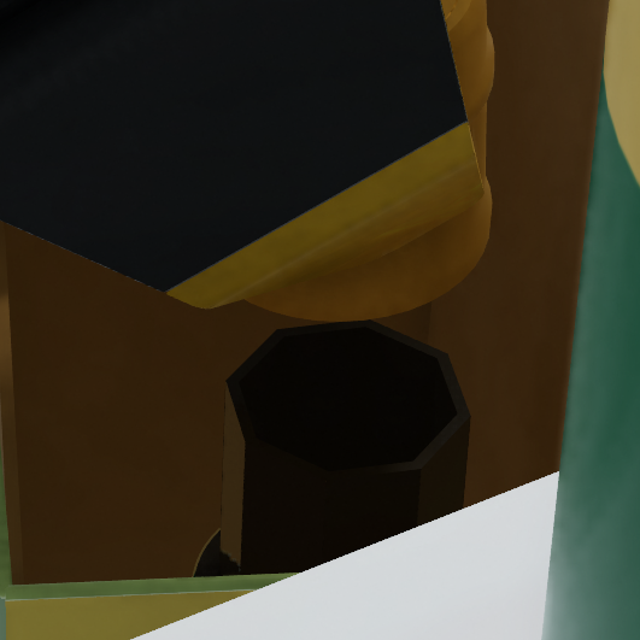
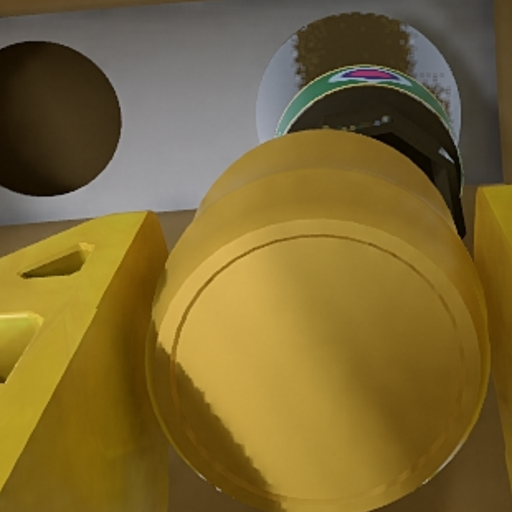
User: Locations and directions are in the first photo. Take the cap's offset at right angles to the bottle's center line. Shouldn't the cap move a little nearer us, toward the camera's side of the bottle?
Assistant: Yes
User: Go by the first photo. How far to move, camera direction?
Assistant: 6.7 mm toward the camera.
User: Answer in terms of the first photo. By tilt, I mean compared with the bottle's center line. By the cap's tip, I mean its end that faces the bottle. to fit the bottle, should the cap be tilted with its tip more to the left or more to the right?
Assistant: left
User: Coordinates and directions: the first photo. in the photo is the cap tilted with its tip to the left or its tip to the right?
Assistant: right
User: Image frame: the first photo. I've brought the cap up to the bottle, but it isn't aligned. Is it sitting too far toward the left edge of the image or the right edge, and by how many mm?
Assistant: The left edge, 2.0 mm
